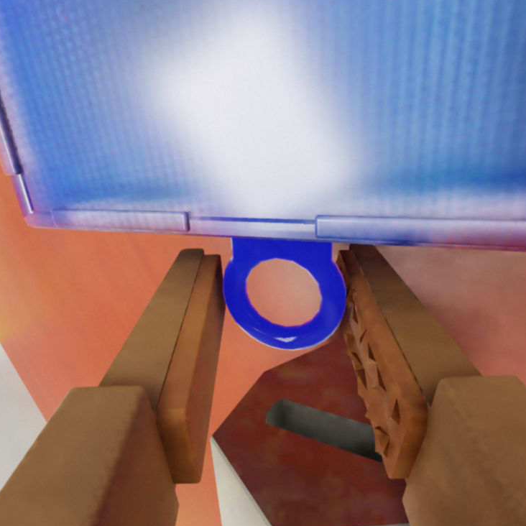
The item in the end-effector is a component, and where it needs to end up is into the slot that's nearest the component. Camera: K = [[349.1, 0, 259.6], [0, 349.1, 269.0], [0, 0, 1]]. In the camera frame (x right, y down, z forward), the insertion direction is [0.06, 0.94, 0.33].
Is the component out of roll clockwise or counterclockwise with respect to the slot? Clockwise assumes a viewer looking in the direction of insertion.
Counterclockwise
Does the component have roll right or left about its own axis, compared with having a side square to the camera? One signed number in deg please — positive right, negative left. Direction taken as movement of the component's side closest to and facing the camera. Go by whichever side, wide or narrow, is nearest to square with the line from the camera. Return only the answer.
-16
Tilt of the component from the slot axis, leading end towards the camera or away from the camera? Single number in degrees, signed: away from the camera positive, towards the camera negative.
3
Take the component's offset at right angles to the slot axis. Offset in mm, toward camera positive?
5 mm
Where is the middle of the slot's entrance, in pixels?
[325, 426]
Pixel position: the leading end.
[283, 346]
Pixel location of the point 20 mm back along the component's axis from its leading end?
[280, 239]
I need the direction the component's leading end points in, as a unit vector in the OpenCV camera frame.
[0.05, 0.92, 0.38]
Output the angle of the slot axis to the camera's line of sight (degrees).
47
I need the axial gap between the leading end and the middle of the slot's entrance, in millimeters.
22
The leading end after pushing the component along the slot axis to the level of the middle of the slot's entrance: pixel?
[288, 443]
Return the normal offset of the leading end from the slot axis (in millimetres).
9
